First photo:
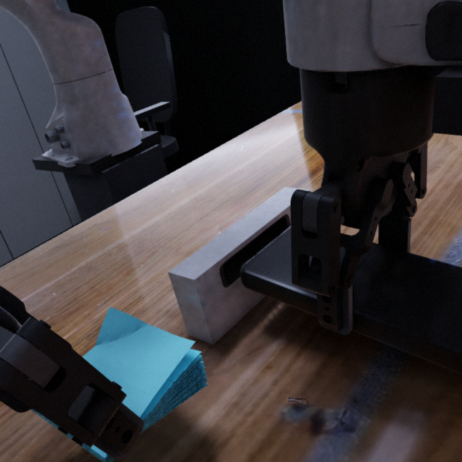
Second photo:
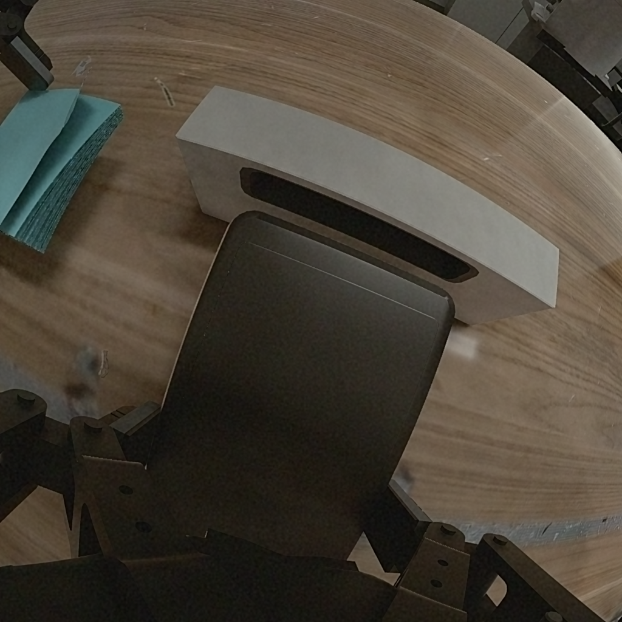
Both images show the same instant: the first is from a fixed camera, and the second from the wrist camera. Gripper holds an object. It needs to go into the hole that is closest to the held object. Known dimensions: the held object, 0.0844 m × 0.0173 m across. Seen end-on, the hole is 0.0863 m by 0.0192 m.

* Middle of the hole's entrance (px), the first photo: [258, 248]
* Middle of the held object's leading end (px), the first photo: [268, 250]
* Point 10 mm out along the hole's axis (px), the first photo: [267, 250]
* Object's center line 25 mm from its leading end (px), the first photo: [294, 259]
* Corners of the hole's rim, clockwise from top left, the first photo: [221, 265], [285, 214], [289, 234], [227, 286]
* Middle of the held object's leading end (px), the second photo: [353, 251]
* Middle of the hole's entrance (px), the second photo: [361, 227]
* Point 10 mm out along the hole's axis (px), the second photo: [353, 251]
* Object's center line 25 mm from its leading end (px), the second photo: [328, 319]
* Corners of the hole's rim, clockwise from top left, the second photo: [249, 167], [475, 268], [448, 281], [250, 195]
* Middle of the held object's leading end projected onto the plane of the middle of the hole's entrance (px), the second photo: [362, 227]
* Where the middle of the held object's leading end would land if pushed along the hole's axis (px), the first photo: [258, 248]
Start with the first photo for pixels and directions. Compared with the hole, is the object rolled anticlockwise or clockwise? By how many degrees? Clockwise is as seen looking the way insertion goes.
1 degree clockwise
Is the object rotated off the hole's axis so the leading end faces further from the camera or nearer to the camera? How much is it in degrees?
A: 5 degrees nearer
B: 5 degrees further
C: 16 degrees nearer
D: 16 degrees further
A
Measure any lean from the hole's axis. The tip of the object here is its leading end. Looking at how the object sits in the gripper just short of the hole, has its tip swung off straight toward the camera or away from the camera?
Its tip has swung 5° toward the camera.
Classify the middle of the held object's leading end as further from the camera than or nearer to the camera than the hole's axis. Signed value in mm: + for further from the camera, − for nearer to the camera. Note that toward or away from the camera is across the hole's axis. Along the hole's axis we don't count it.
+0.4
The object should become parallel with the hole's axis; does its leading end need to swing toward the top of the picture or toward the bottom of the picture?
Down
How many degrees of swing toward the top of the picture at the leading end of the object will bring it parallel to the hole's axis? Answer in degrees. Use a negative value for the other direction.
-6
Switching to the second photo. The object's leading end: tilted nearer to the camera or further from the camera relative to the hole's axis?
Nearer
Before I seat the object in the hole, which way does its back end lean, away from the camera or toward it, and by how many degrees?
Away from the camera, by 8 degrees.
